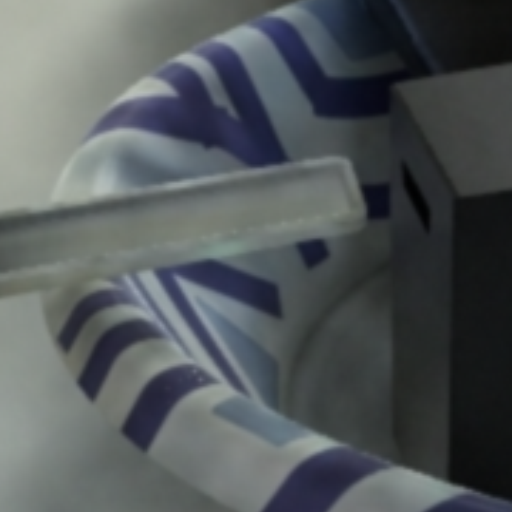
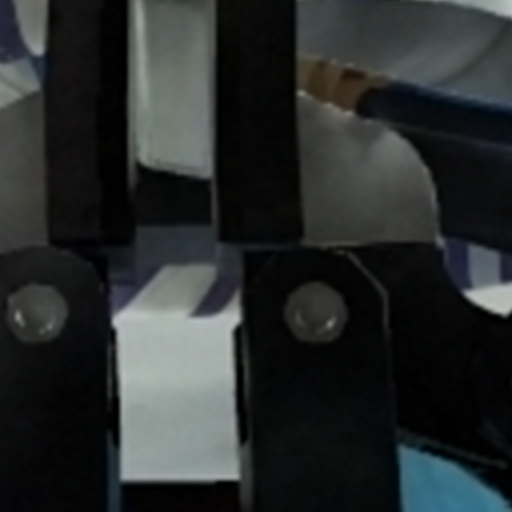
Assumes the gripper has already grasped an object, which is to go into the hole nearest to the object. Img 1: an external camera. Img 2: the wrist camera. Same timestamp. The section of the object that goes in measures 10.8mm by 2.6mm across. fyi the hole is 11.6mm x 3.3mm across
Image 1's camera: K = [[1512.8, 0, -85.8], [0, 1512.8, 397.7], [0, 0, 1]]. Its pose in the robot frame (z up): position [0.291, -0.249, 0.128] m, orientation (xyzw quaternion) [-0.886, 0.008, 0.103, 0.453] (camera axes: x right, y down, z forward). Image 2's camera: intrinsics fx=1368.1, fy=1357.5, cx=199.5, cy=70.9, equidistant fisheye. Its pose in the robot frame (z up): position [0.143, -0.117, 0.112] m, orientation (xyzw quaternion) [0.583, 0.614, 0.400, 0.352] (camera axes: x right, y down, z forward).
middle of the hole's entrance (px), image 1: (415, 196)
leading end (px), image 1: (358, 192)
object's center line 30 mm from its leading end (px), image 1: (77, 245)
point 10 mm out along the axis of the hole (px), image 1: (319, 212)
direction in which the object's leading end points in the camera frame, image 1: [0.97, -0.17, -0.15]
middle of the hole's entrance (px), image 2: (178, 171)
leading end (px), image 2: (179, 166)
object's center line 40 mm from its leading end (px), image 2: (179, 15)
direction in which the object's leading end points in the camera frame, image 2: [-0.01, 0.46, 0.89]
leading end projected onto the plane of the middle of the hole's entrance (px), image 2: (179, 181)
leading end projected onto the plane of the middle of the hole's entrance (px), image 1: (415, 183)
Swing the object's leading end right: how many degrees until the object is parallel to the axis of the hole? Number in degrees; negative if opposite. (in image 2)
+1
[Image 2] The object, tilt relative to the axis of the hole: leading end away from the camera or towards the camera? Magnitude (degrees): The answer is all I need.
towards, 2°
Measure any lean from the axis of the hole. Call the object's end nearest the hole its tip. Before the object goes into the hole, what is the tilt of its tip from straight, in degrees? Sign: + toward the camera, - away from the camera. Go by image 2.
+2°
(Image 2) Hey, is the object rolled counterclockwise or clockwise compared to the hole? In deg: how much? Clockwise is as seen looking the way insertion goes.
clockwise, 12°
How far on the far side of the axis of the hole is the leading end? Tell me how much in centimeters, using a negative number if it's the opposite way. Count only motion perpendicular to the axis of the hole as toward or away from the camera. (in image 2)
-0.2
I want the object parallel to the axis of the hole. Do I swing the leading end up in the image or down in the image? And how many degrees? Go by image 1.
down, 1°
